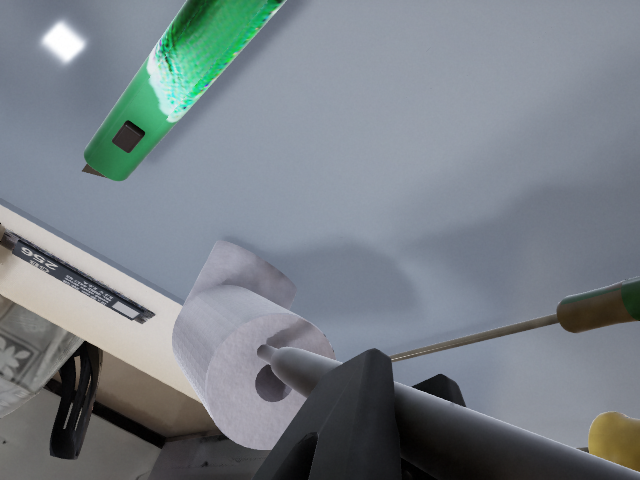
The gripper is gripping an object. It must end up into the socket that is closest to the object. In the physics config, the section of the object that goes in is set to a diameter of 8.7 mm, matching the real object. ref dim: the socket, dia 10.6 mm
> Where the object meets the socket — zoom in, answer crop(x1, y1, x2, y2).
crop(150, 290, 320, 460)
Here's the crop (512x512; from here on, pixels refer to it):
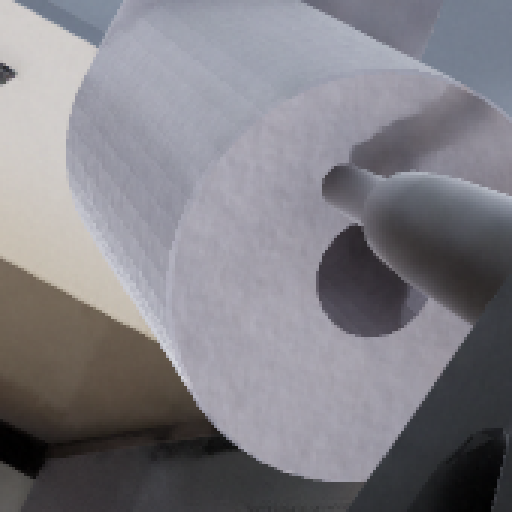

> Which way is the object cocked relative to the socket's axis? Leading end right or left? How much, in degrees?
0.7° right

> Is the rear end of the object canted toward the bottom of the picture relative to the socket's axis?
No

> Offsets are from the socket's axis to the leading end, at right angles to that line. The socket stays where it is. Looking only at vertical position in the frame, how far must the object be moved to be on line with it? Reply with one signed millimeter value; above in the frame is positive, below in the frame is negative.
-9.0 mm

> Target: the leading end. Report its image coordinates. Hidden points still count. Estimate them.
(344, 187)

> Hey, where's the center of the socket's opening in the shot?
(376, 277)

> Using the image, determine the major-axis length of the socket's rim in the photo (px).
125

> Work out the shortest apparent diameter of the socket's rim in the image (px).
112

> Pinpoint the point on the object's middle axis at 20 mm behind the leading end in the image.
(416, 222)

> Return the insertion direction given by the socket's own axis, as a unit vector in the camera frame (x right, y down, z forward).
[-0.36, -0.06, 0.93]

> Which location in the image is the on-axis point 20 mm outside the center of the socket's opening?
(452, 346)

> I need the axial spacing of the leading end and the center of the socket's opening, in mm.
3.1

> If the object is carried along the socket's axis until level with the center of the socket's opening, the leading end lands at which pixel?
(334, 179)

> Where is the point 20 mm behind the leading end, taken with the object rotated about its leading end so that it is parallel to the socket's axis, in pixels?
(419, 247)
